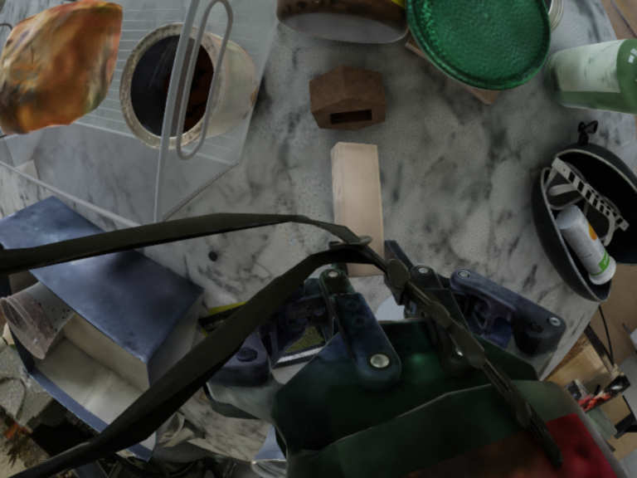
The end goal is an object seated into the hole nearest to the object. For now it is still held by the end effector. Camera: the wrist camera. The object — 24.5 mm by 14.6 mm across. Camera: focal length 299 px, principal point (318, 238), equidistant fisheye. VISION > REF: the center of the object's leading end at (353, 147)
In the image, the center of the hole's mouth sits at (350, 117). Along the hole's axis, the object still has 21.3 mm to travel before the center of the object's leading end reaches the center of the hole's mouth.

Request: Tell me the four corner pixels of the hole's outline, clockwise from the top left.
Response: (327, 114), (371, 109), (372, 120), (331, 124)
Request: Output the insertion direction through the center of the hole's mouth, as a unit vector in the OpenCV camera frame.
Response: [-0.07, -1.00, 0.02]
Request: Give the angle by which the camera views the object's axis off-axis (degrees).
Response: 71°
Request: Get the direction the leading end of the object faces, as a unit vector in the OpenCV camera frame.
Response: [-0.04, -1.00, 0.04]
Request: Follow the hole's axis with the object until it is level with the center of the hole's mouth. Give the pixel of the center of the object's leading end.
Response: (350, 115)
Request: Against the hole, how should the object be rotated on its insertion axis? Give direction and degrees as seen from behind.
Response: Anticlockwise 26°
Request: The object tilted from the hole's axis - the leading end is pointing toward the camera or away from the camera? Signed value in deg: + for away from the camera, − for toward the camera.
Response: 1
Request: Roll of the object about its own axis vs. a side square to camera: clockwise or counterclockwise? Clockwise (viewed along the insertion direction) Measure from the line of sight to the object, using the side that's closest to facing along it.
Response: Clockwise
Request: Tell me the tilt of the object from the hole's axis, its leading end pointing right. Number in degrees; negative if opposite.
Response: 1
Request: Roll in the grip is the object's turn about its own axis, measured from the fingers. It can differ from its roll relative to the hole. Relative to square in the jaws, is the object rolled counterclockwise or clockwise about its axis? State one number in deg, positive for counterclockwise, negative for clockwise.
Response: -13
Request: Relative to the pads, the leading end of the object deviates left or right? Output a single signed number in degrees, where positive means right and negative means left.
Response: -1
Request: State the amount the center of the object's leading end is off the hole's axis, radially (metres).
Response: 0.0030 m
